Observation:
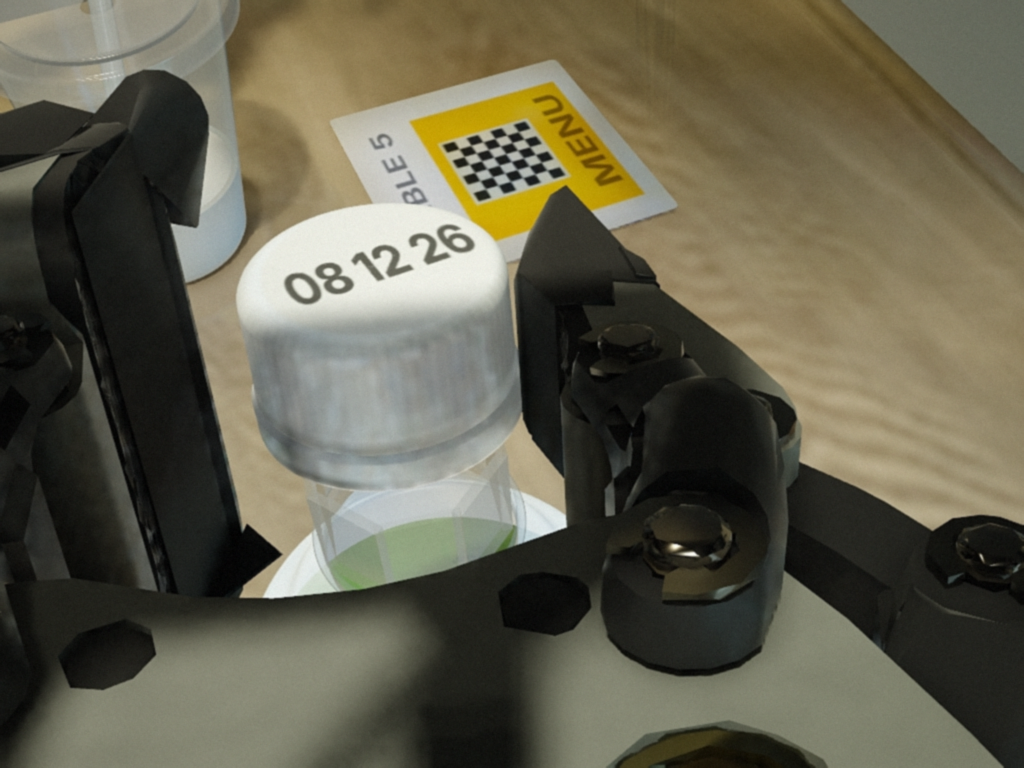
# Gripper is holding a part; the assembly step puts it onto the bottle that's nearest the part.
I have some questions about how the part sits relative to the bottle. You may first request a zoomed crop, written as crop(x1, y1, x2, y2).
crop(190, 220, 580, 610)
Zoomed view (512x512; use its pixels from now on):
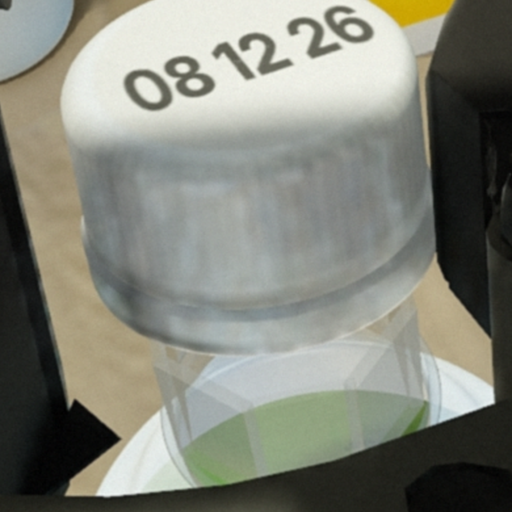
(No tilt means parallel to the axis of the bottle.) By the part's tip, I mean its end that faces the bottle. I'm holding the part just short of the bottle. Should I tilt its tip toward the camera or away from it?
Away from the camera.
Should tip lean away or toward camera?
away
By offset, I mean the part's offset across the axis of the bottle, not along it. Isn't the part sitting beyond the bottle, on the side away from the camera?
Yes
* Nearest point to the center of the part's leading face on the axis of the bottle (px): (271, 262)
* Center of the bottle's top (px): (277, 293)
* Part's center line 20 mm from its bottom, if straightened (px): (238, 100)
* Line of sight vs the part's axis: 50.3 degrees
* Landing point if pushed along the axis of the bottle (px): (272, 279)
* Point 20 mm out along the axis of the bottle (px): (250, 152)
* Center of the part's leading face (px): (266, 249)
